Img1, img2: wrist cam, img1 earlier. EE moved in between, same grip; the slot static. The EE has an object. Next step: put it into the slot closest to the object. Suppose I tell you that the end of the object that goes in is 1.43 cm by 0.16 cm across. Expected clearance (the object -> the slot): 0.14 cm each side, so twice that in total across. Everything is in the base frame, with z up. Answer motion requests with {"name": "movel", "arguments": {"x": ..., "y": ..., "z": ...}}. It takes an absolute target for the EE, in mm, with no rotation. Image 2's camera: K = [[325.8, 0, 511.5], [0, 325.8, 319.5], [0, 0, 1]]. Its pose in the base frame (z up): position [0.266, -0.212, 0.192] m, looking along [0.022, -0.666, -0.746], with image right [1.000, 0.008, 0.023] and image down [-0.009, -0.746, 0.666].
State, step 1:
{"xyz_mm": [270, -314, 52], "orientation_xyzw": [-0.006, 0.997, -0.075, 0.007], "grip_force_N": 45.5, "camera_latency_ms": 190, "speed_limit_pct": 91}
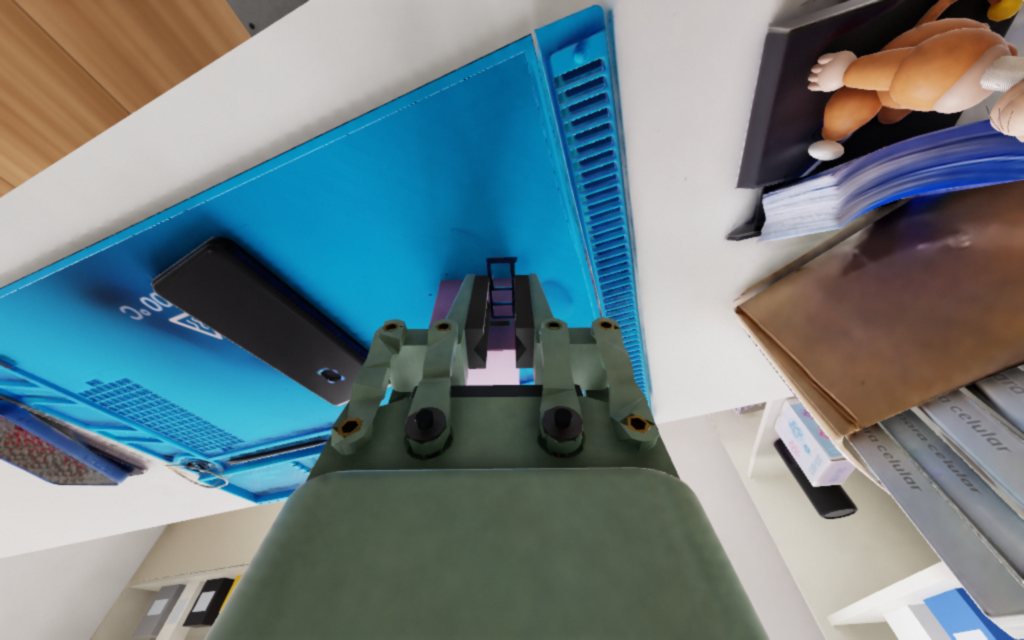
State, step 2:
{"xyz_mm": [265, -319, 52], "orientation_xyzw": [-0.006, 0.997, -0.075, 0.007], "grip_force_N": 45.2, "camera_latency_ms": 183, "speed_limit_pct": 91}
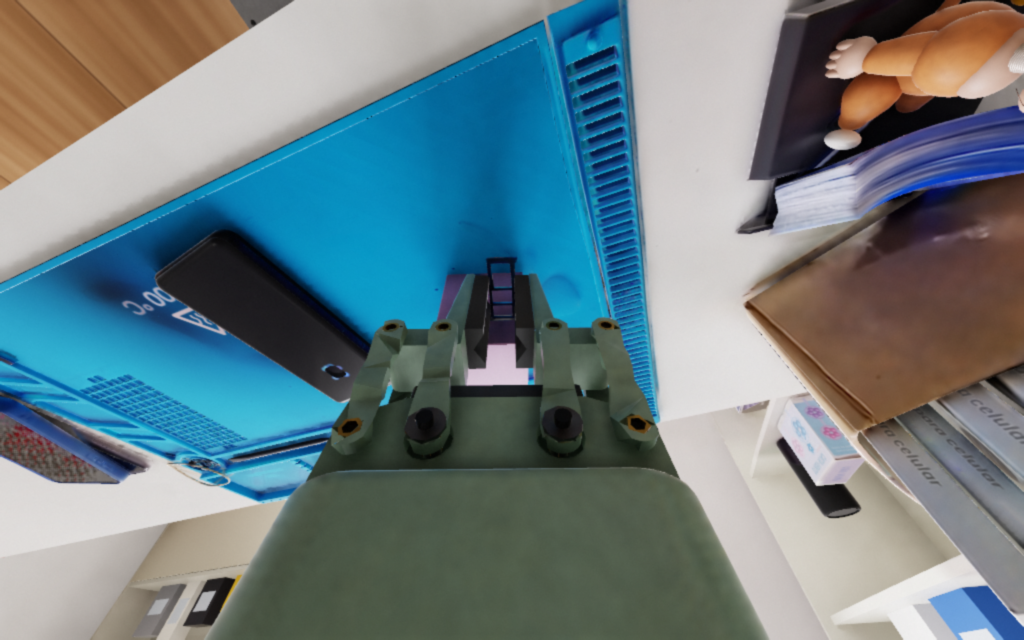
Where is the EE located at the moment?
[265, -319, 52]
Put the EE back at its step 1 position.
{"name": "movel", "arguments": {"x": 270, "y": -314, "z": 52}}
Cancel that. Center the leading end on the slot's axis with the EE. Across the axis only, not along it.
{"name": "movel", "arguments": {"x": 265, "y": -319, "z": 50}}
